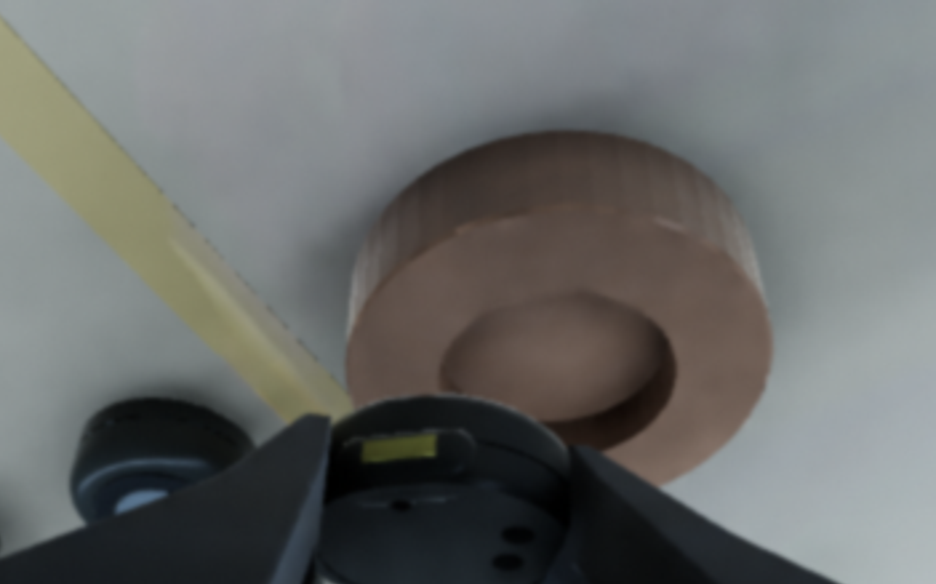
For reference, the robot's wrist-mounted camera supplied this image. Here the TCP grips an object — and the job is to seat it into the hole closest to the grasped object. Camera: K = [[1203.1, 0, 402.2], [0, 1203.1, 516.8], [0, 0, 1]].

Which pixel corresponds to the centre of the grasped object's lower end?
[441, 450]
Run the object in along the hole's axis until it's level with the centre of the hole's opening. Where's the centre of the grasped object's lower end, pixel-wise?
[444, 293]
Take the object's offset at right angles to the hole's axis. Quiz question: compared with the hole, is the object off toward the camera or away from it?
Toward it
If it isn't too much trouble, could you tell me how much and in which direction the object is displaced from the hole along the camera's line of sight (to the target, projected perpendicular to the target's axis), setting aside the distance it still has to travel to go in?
16 mm toward the camera
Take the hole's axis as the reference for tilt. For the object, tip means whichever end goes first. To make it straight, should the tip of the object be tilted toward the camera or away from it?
The tip should be tilted 9° away from the camera.
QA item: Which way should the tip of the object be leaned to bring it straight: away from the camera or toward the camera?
The tip should be leaned 9° away from the camera.
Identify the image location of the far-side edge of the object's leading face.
[449, 508]
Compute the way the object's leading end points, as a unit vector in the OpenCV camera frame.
[0.06, -0.87, 0.48]
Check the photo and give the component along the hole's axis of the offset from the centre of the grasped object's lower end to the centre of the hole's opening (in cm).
2.6
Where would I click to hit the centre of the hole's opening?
[555, 380]
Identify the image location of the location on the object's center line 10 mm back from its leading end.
[437, 530]
